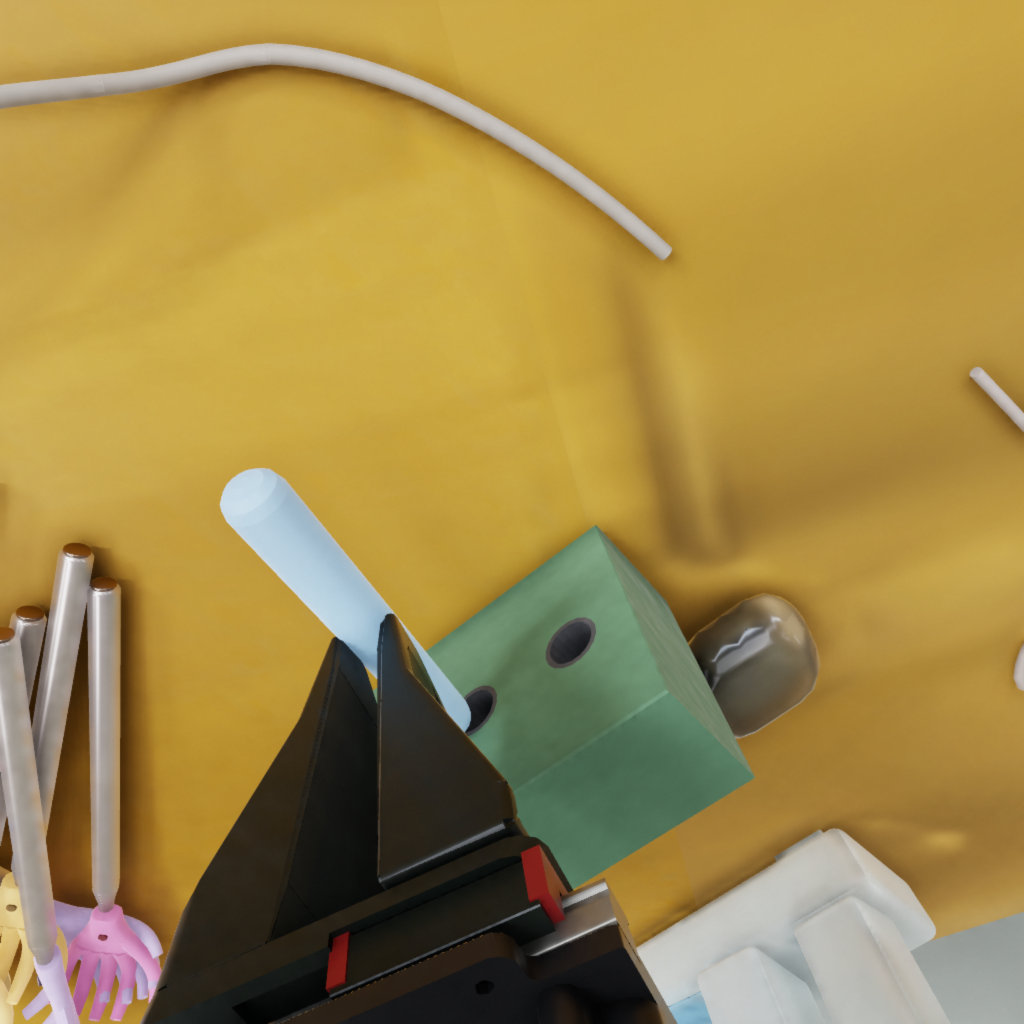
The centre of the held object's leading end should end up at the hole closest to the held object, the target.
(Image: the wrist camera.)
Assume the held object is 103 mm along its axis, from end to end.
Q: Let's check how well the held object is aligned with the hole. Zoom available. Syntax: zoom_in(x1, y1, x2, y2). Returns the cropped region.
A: zoom_in(410, 660, 570, 820)
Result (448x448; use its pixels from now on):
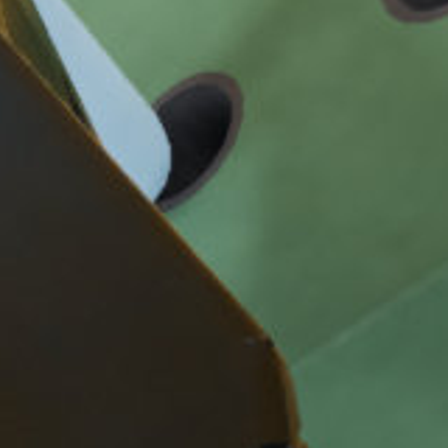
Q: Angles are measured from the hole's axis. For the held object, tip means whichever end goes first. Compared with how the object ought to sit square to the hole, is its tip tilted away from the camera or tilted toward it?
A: Away from the camera
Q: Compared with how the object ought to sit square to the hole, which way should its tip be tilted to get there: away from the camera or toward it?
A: Toward it
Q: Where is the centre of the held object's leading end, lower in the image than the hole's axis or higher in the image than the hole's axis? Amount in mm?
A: lower, 6.3 mm
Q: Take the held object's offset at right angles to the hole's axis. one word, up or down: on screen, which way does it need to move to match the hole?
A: up
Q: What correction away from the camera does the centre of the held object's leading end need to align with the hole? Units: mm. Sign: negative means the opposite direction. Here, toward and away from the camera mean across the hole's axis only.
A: 2.6
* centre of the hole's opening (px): (178, 142)
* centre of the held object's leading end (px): (117, 174)
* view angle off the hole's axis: 55°
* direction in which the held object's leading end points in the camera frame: [0.33, 0.63, 0.71]
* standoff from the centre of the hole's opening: 5.4 mm
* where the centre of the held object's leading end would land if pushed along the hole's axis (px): (152, 201)
